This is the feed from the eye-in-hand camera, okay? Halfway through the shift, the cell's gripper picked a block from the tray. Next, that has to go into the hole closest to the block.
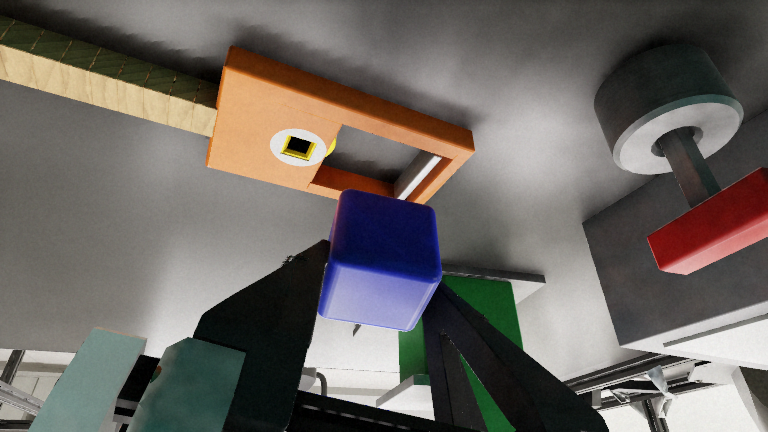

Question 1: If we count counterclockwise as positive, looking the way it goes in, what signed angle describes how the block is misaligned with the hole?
10°

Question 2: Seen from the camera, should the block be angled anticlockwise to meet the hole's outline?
No

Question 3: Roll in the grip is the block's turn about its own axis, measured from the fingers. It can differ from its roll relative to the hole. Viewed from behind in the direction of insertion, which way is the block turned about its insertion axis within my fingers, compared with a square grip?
Anticlockwise

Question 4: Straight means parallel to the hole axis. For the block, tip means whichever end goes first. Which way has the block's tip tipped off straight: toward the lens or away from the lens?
Away from the lens, by 15°.

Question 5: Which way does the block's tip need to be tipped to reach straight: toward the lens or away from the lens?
Toward the lens, by 15°.
